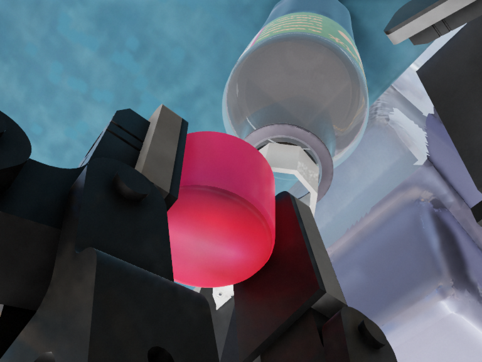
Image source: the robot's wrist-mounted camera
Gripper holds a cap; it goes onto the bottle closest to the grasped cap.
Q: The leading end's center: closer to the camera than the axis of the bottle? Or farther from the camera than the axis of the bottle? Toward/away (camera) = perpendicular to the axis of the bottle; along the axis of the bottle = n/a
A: closer
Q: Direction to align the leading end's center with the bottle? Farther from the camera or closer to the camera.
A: farther
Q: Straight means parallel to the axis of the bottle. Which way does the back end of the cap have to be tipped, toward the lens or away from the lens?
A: Toward the lens
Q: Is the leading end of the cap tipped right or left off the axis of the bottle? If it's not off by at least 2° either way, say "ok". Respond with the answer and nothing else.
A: left
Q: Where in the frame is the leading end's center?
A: [211, 185]
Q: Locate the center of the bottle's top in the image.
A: [276, 202]
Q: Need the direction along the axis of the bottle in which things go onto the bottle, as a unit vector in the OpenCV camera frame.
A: [0.16, -0.48, 0.86]
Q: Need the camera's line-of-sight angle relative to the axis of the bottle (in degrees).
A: 32°
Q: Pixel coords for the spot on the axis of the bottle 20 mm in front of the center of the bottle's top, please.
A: [268, 243]
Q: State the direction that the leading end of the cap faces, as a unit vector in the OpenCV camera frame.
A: [0.06, -0.60, 0.80]
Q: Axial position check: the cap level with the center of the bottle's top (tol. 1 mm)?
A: no
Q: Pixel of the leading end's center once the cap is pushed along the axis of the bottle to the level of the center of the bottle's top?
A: [229, 144]
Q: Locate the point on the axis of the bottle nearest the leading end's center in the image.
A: [266, 251]
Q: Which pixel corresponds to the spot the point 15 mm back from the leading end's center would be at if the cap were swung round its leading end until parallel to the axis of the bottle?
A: [196, 221]
